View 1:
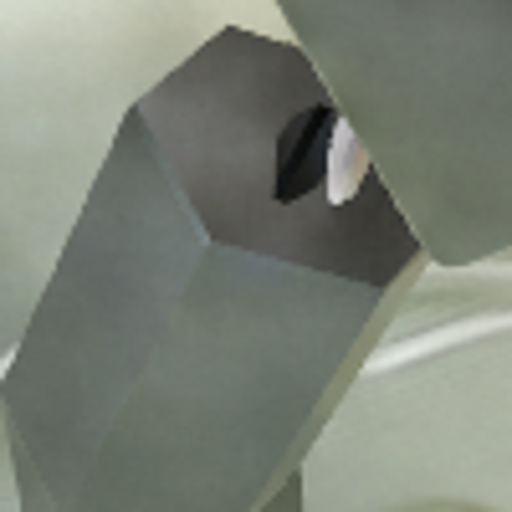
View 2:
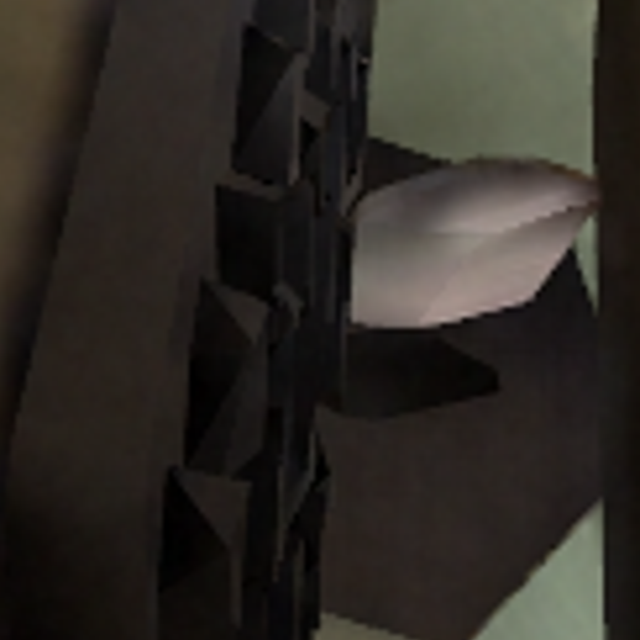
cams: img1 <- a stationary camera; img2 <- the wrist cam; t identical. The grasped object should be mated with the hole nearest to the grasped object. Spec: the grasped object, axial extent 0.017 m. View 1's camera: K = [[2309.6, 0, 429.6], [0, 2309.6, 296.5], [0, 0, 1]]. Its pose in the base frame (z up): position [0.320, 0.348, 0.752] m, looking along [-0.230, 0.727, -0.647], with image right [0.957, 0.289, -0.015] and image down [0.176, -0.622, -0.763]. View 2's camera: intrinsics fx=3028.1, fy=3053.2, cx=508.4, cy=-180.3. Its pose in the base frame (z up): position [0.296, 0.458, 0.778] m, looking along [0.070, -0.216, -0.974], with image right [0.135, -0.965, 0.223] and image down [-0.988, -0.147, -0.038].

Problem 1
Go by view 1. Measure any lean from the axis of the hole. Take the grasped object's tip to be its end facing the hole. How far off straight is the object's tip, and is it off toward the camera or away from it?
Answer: 6°, toward the camera
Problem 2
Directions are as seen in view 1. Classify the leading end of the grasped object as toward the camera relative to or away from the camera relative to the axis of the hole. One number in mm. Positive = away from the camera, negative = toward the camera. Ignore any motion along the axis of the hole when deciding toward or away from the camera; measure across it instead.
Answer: -1
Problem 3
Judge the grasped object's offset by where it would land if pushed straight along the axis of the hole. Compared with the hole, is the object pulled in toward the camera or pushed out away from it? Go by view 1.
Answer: Pulled in
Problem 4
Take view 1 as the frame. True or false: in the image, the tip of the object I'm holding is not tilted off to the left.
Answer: True
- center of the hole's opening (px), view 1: (303, 152)
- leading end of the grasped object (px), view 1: (341, 178)
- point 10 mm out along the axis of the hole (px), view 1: (376, 17)
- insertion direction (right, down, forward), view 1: [-0.40, 0.61, 0.68]
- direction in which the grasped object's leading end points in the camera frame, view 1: [-0.29, 0.74, 0.61]
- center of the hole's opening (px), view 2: (376, 374)
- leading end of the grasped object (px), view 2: (416, 301)
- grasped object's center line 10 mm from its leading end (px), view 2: (459, 236)
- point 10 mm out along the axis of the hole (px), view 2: (451, 270)
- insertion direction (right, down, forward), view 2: [-0.26, 0.46, 0.85]
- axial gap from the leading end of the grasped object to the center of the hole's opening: 1 mm
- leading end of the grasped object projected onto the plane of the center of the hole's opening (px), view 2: (411, 308)
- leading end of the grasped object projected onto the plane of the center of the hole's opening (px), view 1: (336, 186)
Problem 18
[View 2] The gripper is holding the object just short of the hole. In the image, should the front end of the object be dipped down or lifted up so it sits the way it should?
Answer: down
